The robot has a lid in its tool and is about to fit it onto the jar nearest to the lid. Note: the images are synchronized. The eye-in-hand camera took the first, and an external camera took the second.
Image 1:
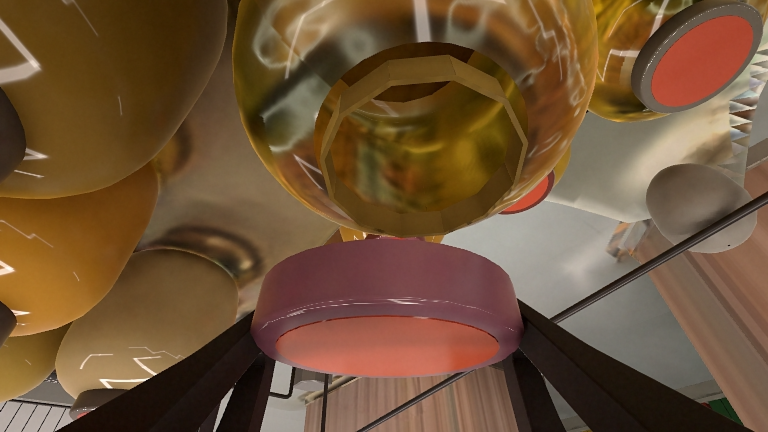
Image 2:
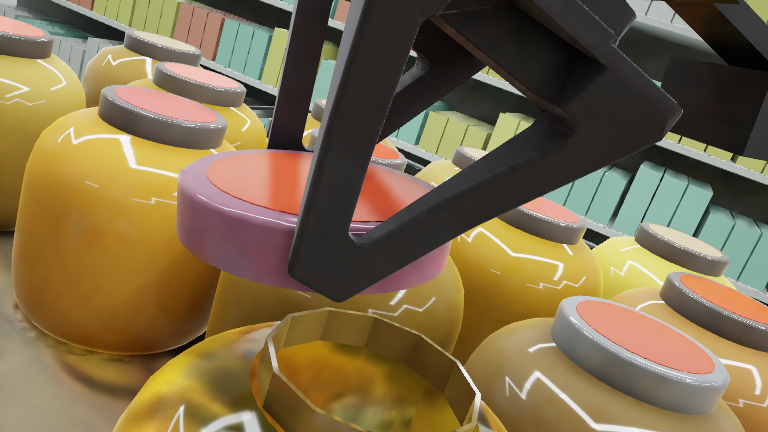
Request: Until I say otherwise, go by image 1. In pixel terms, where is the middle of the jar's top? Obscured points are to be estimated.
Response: (422, 173)
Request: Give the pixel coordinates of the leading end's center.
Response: (387, 301)
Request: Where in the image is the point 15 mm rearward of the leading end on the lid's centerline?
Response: (387, 353)
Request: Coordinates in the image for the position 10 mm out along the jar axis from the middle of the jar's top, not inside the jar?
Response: (426, 195)
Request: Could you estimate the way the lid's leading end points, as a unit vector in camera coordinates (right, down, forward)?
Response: [0.00, -0.82, 0.57]
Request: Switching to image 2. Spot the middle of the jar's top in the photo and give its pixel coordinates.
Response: (375, 366)
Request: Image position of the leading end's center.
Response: (315, 235)
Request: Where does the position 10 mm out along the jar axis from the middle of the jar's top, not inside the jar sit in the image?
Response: (386, 335)
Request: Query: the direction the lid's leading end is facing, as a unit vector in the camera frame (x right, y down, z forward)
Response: [-0.16, 0.94, 0.30]
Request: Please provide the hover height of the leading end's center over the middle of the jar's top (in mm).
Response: 29 mm
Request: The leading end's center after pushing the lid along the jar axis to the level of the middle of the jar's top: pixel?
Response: (286, 328)
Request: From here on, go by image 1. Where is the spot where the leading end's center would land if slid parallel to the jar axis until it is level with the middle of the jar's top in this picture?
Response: (384, 227)
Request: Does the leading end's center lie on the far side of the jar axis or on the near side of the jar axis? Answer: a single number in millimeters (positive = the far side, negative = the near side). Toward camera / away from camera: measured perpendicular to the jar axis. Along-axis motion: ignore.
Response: 23
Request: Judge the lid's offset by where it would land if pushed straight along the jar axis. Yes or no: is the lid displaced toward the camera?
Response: No
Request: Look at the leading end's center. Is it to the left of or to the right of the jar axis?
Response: left
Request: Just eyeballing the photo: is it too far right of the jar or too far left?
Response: It's too far left.
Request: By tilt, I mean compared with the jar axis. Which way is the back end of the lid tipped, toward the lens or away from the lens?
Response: Away from the lens
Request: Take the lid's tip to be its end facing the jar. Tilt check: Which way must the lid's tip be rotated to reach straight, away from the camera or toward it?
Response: The tip must be rotated 8.5° away from the camera.
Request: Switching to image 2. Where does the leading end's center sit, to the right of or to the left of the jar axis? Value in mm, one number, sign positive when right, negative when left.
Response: -27
